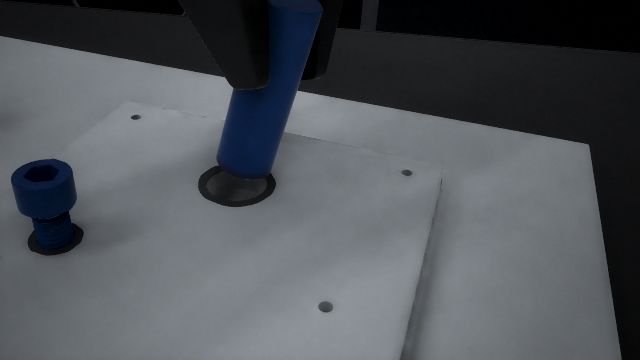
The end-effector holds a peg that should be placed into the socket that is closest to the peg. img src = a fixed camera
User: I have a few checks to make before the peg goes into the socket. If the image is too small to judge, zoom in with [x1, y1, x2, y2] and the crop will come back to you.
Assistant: [70, 0, 410, 340]
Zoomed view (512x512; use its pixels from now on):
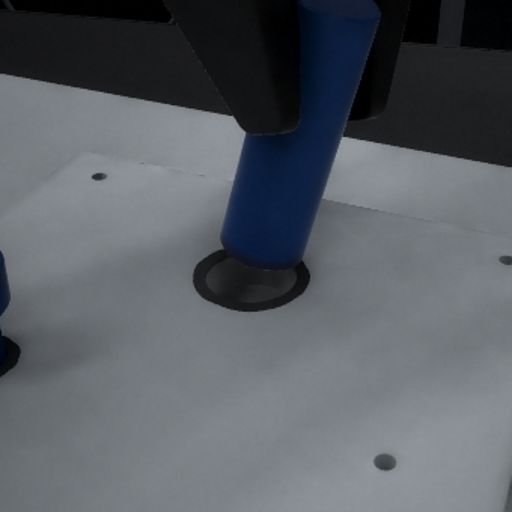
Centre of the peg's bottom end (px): (261, 245)
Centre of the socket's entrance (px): (251, 275)
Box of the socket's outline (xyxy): [205, 250, 297, 302]
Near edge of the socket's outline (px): (251, 302)
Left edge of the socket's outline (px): (204, 276)
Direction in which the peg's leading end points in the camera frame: [-0.30, 0.77, 0.56]
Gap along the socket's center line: 4 mm
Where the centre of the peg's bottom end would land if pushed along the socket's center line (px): (262, 264)
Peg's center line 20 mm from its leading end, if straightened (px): (260, 150)

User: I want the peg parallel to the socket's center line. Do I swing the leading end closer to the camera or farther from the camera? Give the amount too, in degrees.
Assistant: 3° closer

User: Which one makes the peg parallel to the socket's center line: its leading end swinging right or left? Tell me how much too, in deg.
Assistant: 14° right

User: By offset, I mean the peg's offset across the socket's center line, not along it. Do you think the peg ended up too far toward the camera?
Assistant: No

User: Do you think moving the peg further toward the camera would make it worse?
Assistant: No
